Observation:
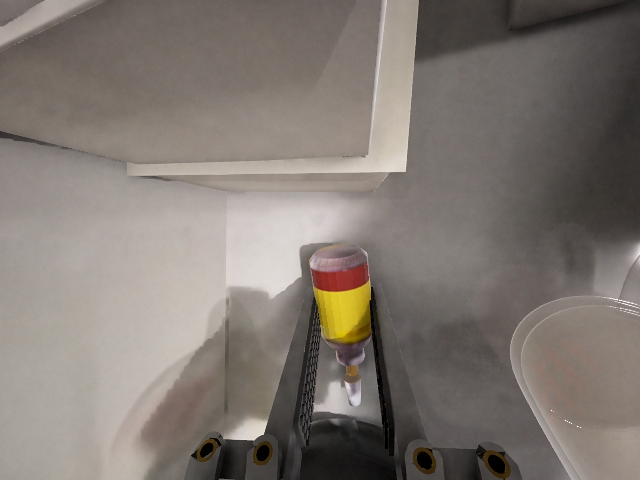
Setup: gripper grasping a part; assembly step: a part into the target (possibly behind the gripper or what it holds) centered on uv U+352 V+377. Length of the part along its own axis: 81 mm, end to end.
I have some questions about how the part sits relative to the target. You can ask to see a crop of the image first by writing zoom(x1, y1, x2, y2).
zoom(310, 310, 410, 410)
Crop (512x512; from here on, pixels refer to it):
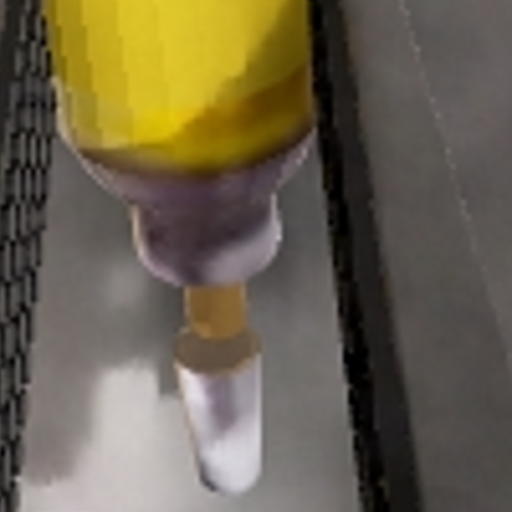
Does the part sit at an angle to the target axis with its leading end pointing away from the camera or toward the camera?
Away
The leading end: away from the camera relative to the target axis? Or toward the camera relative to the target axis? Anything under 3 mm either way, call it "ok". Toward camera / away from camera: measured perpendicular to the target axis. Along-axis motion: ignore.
Away
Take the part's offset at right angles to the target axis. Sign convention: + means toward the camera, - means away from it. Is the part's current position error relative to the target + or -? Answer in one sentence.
The error is -.
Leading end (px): (217, 316)
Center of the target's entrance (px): (215, 346)
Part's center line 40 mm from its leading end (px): (181, 28)
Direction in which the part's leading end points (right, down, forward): [0.14, 0.96, 0.23]
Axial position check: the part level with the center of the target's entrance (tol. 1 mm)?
Yes
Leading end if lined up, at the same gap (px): (214, 340)
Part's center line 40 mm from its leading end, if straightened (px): (186, 7)
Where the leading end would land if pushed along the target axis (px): (218, 322)
